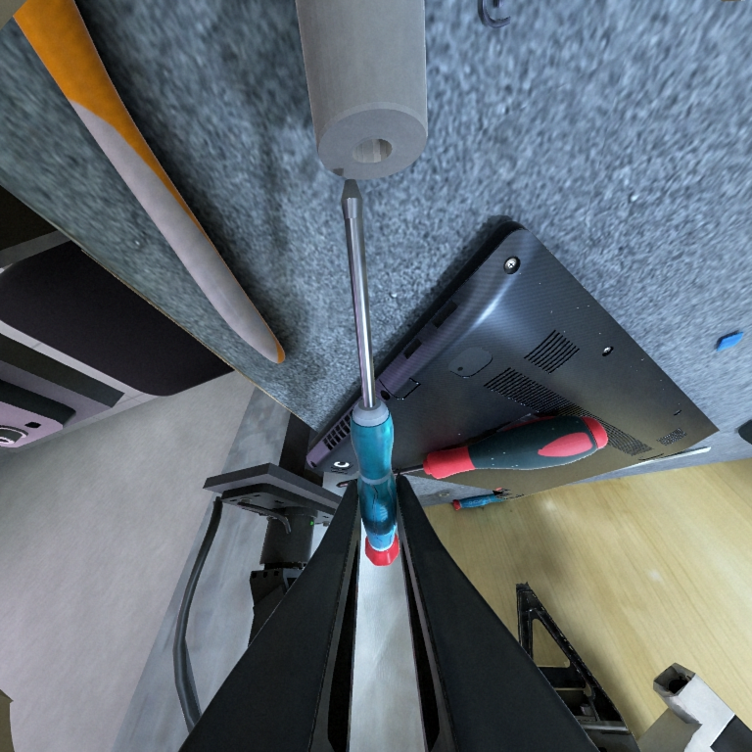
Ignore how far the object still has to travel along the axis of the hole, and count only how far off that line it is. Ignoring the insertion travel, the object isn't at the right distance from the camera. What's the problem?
It's too far from the camera.
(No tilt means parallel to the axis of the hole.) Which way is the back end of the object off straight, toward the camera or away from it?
Away from the camera, by 11°.
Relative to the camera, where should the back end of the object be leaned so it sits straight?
Toward the camera
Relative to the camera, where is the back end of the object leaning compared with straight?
Away from the camera
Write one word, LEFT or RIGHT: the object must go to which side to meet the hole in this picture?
RIGHT
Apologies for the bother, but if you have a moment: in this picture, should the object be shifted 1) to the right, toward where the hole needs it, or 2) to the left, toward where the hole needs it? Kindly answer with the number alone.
1
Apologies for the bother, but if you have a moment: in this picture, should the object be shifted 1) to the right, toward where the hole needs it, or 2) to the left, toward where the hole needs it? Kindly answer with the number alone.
1
